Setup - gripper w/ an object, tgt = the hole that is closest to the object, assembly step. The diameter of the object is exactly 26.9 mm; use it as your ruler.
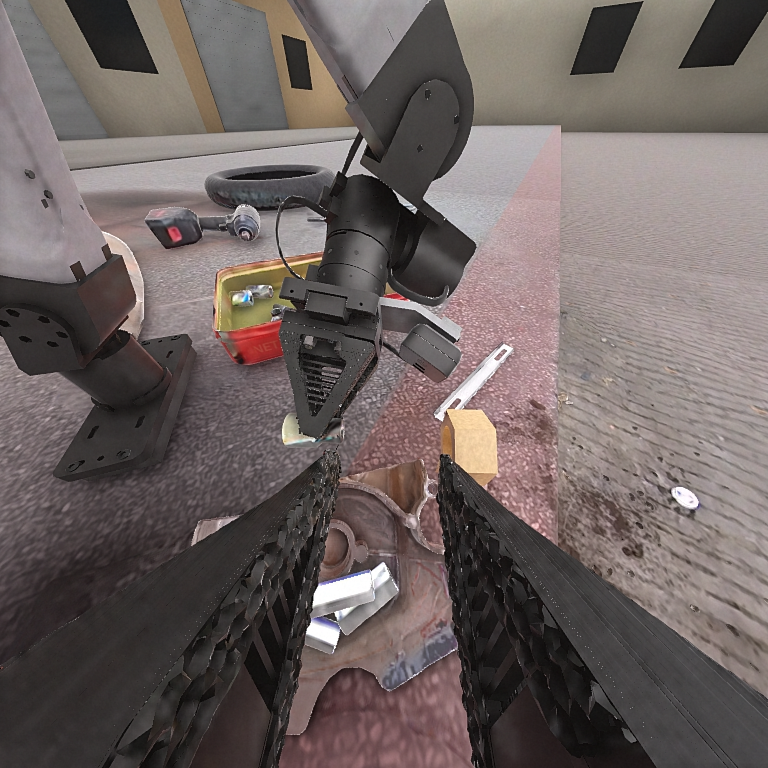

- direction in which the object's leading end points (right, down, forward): [1.00, 0.01, -0.03]
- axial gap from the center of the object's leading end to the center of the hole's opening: 82.2 mm
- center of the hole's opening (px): [446, 446]
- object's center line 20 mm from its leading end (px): [317, 430]
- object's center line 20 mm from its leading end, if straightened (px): [317, 429]
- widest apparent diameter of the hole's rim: 42 px
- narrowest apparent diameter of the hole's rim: 9 px
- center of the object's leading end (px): [342, 430]
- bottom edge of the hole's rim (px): [447, 467]
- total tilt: 1°
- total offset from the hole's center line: 9.8 mm
